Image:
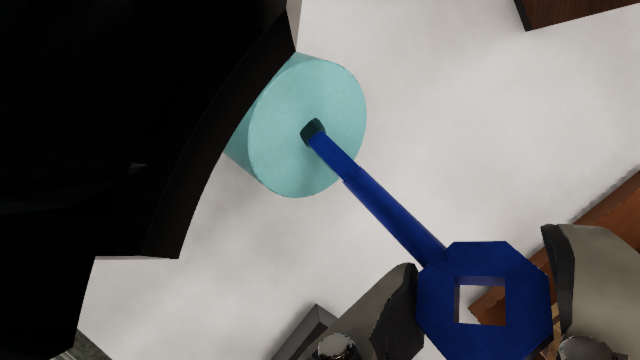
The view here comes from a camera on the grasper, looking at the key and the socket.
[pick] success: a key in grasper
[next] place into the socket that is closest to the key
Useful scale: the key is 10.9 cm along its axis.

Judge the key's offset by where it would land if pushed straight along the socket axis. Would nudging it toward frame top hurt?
No

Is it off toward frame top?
No

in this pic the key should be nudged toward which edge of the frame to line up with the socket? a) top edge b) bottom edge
a

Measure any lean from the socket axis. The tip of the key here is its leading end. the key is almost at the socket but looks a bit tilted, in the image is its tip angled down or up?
its tip is angled up.
